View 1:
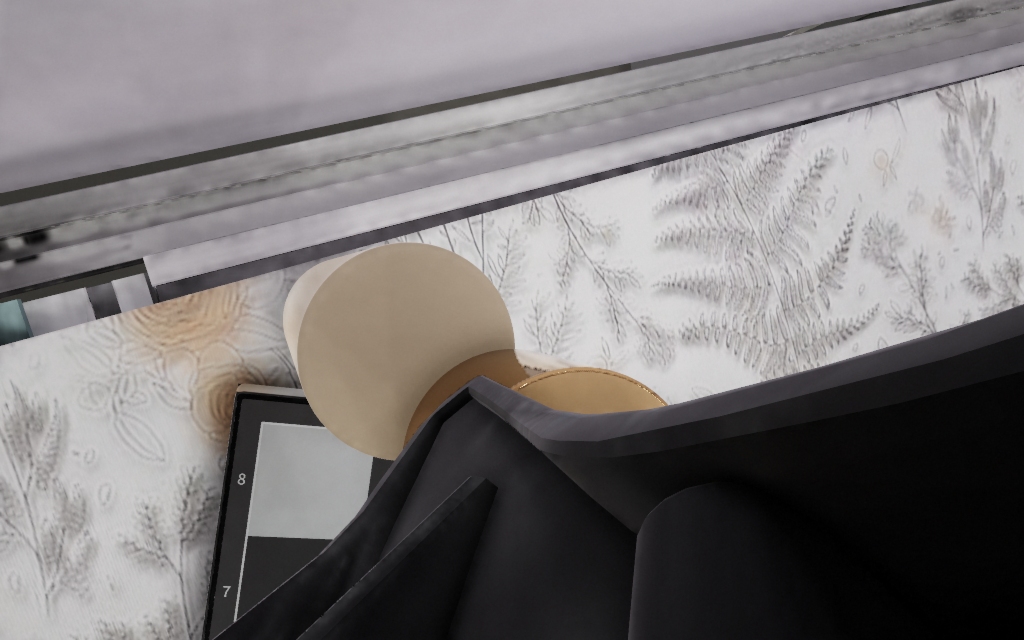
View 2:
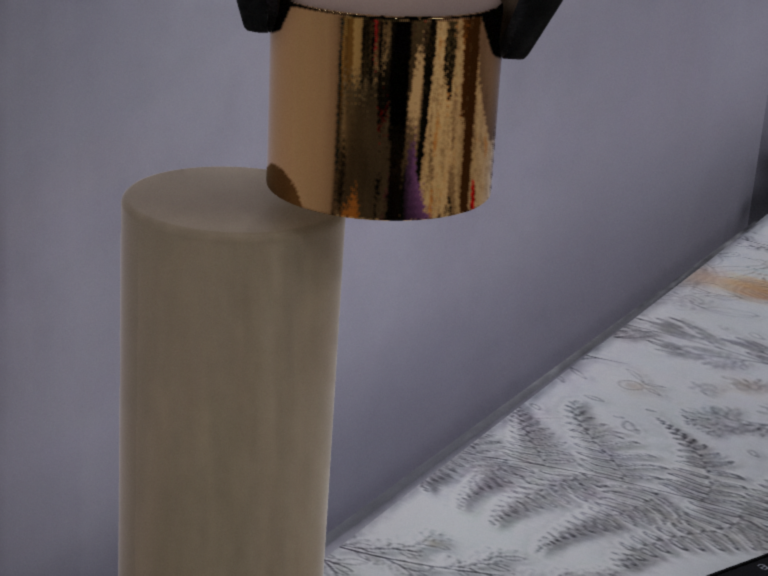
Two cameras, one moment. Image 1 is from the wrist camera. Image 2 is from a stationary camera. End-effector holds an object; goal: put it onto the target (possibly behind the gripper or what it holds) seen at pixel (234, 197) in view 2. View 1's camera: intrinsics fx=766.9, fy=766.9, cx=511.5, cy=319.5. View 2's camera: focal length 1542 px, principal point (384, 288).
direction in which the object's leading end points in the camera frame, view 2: [-0.05, 0.93, 0.36]
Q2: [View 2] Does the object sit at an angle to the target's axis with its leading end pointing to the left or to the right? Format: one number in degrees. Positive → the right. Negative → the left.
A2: 1.0
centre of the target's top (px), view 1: (412, 352)
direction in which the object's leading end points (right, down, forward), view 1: [-0.29, -0.04, 0.96]
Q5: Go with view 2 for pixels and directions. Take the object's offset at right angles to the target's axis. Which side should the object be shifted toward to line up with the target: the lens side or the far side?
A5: the far side
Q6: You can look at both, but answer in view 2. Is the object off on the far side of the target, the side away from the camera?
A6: No
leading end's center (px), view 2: (378, 184)
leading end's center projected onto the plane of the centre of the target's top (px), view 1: (502, 451)
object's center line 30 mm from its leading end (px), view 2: (386, 28)
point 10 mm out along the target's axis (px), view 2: (236, 147)
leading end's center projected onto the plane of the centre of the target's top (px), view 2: (377, 210)
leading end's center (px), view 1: (509, 456)
